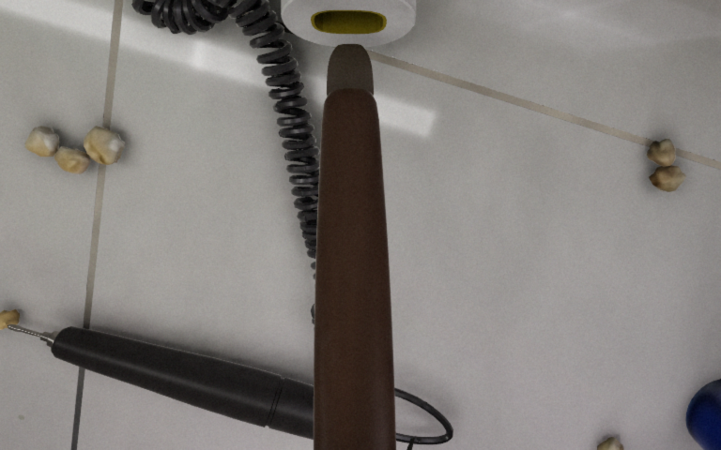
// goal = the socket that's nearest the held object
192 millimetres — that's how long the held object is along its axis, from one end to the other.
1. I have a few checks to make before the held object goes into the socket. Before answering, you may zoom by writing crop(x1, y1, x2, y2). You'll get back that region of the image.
crop(220, 0, 460, 240)
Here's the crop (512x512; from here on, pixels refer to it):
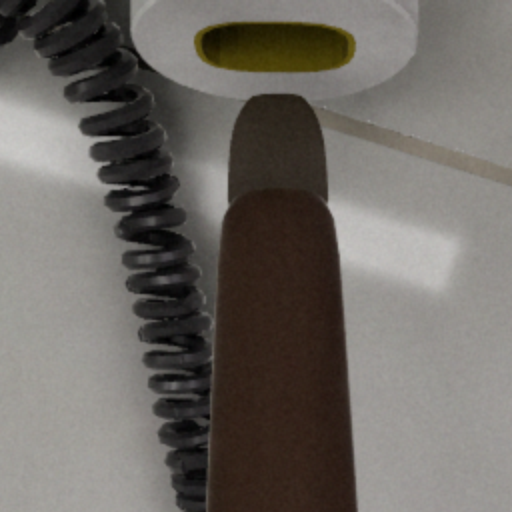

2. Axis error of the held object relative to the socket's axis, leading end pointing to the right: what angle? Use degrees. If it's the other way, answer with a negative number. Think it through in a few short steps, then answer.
Leading end at [276, 96]
50 mm back along its center line: [279, 363]
If it were straight, that would be at [273, 411]
The difference has a component of 4.9 px to the right
At about 6.76 px/mm, that's 4.9 / 6.76 = 0.7 mm
Its rear end leans asin(0.7 / 50) = 1° that way, so its leading end points to the left
=> -1

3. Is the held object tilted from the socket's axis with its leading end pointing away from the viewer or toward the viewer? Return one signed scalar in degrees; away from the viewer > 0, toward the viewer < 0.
27

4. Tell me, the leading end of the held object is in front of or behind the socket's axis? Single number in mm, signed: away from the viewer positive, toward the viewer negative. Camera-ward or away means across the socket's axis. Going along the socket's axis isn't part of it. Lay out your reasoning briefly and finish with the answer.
Leading end at [276, 96], socket at [275, 48]
Gap along the axis ≈ 5.7 mm
Pushed straight in, it lands at [277, 60]
Its miss has a component of 11.4 px away from the viewer
Scale that way ≈ 2.79 px/mm
Offset = 11.4 / 2.79 = 4.1 mm
=> 4.1

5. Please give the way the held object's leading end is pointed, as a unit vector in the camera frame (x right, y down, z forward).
[-0.02, -0.90, 0.43]

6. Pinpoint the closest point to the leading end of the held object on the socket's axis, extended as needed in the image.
[274, 85]
